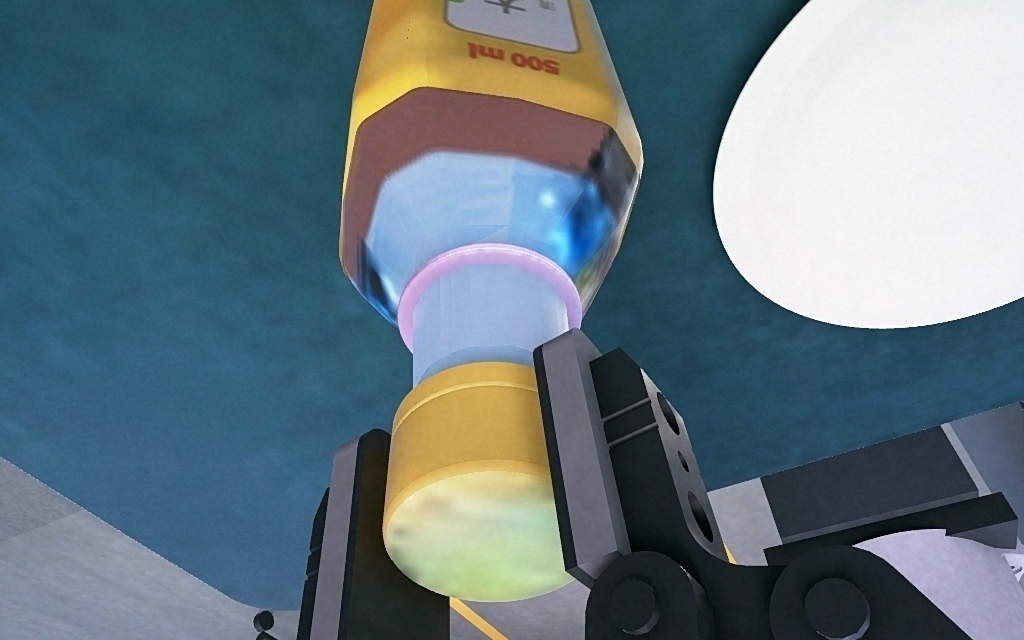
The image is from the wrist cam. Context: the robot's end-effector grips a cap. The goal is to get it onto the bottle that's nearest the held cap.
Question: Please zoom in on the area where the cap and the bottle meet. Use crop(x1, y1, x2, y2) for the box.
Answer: crop(280, 230, 650, 600)
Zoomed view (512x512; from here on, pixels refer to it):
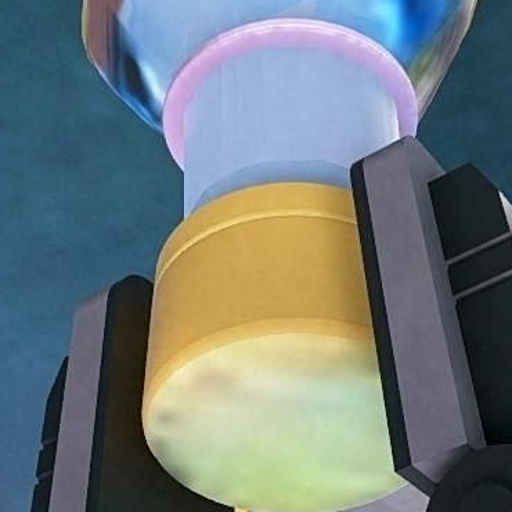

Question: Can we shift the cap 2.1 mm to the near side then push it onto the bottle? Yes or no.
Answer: No. Tilt the cap's back end 5° to the far side, pivoting on its leading end. Then make that move, and guide it straight on.

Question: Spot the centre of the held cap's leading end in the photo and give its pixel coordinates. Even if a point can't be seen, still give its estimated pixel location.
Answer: (293, 282)

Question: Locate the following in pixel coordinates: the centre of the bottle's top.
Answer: (296, 238)

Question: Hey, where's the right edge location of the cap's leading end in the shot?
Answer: (429, 280)

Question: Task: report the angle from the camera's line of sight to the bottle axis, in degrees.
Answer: 49°

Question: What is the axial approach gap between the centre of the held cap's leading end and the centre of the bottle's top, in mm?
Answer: 5.0 mm

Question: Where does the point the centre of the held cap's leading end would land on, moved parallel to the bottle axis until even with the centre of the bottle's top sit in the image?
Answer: (292, 249)

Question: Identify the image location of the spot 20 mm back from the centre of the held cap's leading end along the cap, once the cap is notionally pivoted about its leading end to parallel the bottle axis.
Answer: (297, 437)
